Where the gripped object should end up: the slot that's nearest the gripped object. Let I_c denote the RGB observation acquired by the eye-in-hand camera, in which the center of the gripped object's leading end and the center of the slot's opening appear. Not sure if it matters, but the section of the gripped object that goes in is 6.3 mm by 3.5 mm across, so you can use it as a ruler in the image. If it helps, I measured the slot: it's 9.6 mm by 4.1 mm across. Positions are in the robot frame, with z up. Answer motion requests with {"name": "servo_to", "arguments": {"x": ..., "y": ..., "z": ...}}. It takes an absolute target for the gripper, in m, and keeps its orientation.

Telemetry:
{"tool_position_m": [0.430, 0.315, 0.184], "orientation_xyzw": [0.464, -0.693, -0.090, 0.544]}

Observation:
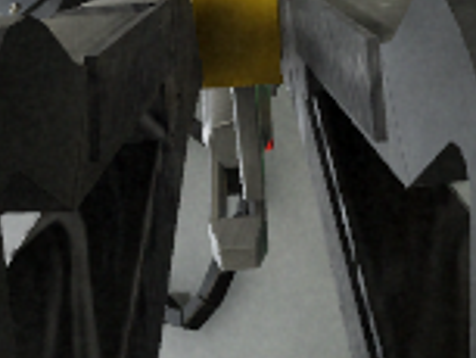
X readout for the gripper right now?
0.430
